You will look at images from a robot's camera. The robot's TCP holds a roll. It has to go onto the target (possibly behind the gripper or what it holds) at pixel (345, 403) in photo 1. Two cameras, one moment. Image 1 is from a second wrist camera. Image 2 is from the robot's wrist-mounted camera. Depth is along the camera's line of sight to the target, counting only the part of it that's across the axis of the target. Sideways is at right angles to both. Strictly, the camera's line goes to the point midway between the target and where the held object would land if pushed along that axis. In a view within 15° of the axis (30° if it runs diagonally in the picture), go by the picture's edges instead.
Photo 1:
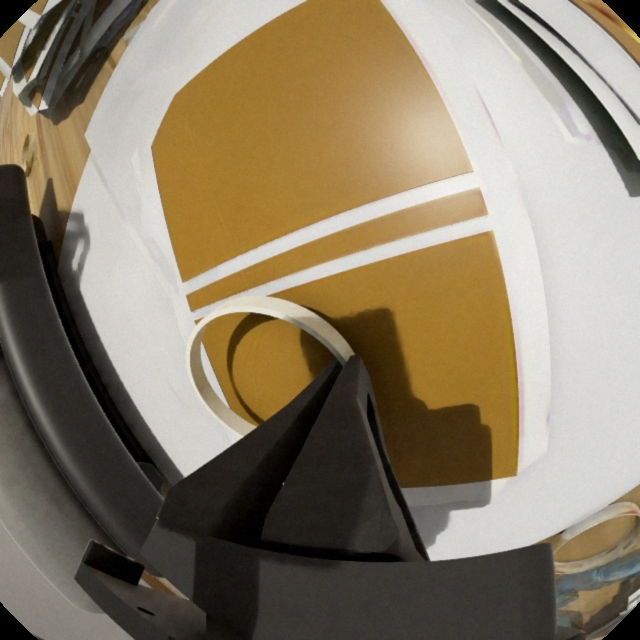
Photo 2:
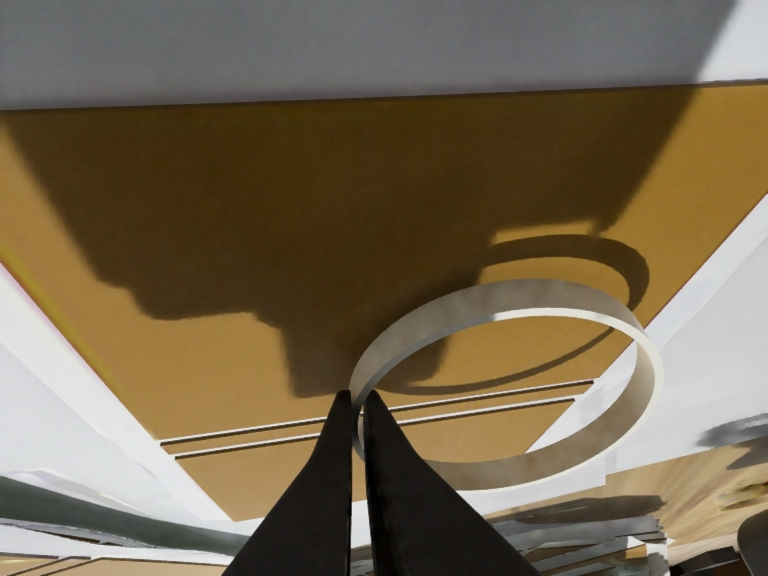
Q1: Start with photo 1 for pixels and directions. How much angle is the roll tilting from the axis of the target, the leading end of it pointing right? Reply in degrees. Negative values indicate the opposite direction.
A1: -13
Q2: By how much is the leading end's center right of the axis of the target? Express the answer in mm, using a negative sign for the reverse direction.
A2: -32
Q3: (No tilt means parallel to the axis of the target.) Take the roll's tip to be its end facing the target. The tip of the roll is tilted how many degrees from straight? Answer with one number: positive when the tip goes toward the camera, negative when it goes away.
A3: +3°
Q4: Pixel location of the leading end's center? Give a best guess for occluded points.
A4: (273, 380)
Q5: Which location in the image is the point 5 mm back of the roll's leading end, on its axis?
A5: (269, 387)
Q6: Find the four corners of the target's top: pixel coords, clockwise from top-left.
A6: (191, 320), (493, 228), (518, 477), (265, 480)
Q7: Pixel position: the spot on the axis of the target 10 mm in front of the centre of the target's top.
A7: (337, 415)
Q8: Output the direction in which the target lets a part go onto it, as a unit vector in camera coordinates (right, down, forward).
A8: [0.39, -0.29, 0.87]
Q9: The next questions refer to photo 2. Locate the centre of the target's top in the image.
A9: (410, 313)
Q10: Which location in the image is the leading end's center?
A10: (495, 390)
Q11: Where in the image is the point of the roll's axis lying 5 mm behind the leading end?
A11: (499, 405)
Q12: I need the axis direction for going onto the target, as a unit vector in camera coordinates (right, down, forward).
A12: [-0.16, -0.79, 0.59]
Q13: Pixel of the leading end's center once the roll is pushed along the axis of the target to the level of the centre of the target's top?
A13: (481, 348)
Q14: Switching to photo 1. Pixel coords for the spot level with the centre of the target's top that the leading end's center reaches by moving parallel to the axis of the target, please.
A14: (287, 367)
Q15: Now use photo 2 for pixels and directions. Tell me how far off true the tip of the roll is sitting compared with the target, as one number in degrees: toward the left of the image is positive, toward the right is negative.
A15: -2°
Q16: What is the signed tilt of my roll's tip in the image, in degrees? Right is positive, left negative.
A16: 2°
